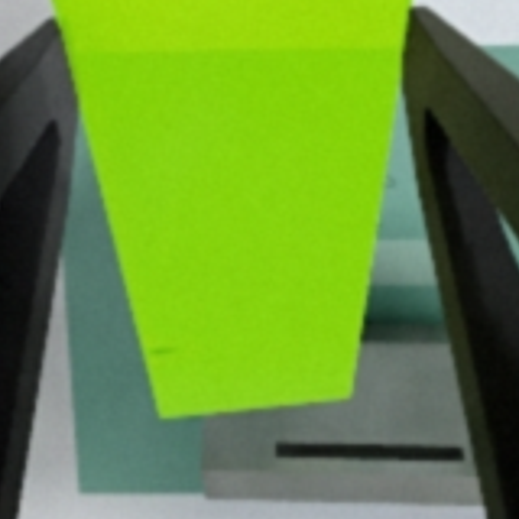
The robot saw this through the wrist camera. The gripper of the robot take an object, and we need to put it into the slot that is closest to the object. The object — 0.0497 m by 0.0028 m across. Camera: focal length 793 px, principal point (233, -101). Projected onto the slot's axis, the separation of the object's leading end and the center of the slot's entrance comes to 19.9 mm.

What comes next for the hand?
Twist the object 6° clockwise, as seen from its tail end. Move the object 0.0308 m to the right. Then guide it straight in.
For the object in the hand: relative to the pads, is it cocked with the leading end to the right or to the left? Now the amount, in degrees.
0°
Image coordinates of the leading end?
(255, 402)
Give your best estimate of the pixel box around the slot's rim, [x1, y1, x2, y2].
[275, 442, 464, 461]
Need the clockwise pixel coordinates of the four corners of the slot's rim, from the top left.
(275, 442), (462, 446), (464, 461), (275, 457)
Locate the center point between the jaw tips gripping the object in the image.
(239, 43)
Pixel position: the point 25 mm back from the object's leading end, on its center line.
(253, 364)
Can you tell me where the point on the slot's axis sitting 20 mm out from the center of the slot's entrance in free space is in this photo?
(375, 427)
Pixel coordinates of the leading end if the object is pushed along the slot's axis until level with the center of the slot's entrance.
(256, 428)
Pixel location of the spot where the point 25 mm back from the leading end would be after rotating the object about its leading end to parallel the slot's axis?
(253, 365)
